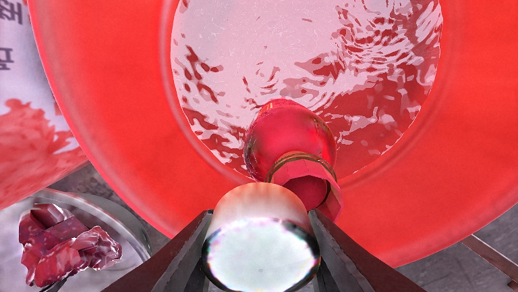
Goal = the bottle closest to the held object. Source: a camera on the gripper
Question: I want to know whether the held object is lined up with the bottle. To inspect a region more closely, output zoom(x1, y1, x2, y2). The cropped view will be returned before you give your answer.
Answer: zoom(130, 22, 400, 292)
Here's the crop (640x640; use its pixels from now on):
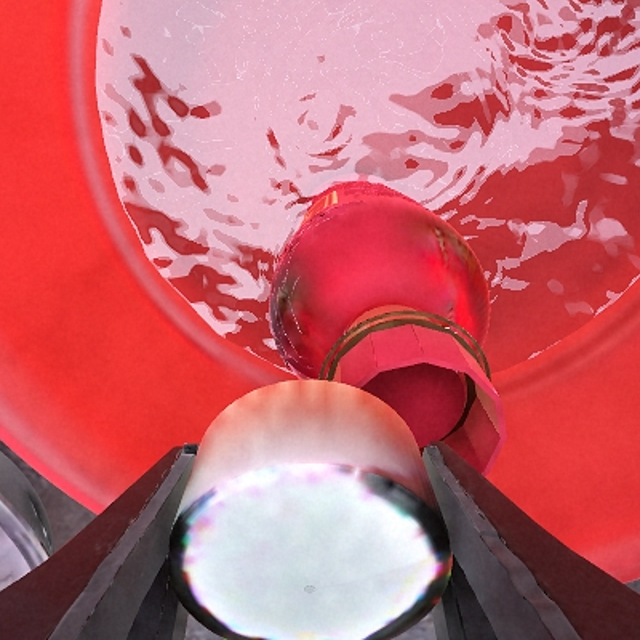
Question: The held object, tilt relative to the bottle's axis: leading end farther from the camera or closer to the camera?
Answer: closer
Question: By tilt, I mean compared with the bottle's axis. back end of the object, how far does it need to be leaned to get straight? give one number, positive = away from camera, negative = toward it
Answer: -4.5°
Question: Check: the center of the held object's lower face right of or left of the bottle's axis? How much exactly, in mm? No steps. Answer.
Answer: 24.5 mm left
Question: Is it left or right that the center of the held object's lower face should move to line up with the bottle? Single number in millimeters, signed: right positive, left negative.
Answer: +24.5
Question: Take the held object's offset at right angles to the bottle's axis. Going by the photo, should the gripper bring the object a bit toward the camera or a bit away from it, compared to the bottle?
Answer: A bit away from the camera, 4.0 mm.
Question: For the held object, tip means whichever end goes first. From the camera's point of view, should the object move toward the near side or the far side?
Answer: Toward the far side.
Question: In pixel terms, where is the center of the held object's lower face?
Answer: (308, 470)
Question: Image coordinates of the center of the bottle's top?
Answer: (417, 436)
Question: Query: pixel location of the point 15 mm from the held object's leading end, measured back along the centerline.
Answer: (308, 534)
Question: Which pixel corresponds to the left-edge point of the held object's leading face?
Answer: (200, 483)
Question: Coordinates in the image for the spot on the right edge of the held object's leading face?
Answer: (419, 457)
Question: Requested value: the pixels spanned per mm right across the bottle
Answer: 4.4
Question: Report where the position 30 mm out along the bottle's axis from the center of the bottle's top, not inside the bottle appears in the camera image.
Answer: (452, 546)
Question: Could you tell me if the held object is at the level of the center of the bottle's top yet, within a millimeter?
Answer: no
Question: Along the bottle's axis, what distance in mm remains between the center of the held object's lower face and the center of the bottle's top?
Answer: 12.5 mm
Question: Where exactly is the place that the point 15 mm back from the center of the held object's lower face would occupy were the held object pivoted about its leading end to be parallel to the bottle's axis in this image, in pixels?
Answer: (306, 530)
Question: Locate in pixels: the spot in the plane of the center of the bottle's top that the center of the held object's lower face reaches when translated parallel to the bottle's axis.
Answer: (309, 433)
